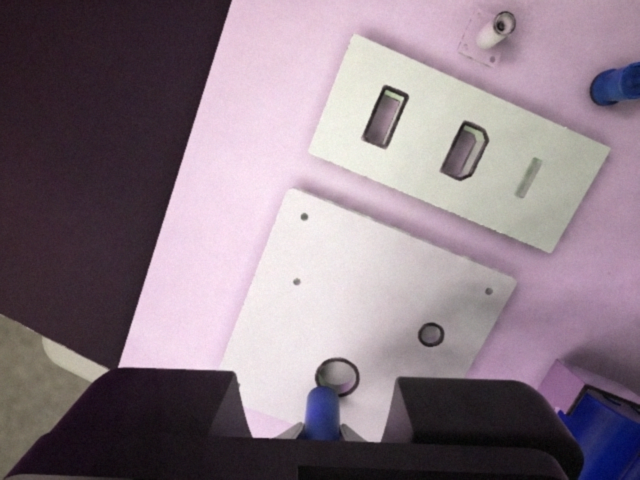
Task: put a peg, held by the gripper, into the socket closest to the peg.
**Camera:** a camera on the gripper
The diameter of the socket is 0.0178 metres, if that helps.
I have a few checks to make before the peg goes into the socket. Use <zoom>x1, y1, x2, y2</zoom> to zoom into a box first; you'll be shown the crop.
<zoom>250, 320, 370, 440</zoom>
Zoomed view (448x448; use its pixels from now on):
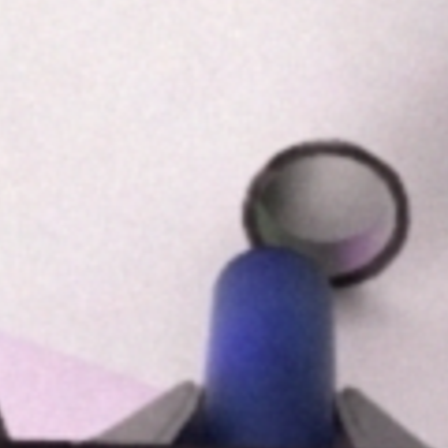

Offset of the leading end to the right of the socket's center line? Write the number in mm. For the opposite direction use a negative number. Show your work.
Leading end at (272, 299), socket at (326, 217)
Gap along the axis ≈ 1.7 mm
Pushed straight in, it lands at (273, 291)
Its miss has a component of 54.9 px to the left
Scale that way ≈ 7.64 px/mm
Offset = 54.9 / 7.64 = 7.2 mm
So: -7.2

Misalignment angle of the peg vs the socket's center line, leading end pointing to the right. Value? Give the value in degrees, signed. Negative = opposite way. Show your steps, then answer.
Leading end at (272, 299)
20 mm back along its center line: (268, 405)
If it were straight, that would be at (272, 415)
The difference has a component of 3.0 px to the left
At about 8.66 px/mm, that's 3.0 / 8.66 = 0.3 mm
Its tail end leans asin(0.3 / 20) = 1° that way, so its leading end points to the right
So: 1

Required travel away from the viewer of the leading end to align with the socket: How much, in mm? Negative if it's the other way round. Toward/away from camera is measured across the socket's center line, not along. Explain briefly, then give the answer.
Leading end at (272, 299), socket at (326, 217)
Gap along the axis ≈ 1.7 mm
Pushed straight in, it lands at (273, 291)
Its miss has a component of 72.4 px away from the viewer
Scale that way ≈ 6.74 px/mm
Offset = 72.4 / 6.74 = 10.7 mm
So: -10.7

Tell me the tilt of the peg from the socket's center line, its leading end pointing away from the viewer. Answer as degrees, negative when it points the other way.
4
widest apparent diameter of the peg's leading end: 122 px
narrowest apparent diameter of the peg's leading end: 111 px
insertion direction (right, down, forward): [0.01, -0.22, 0.98]
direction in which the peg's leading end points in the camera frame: [0.03, -0.16, 0.99]
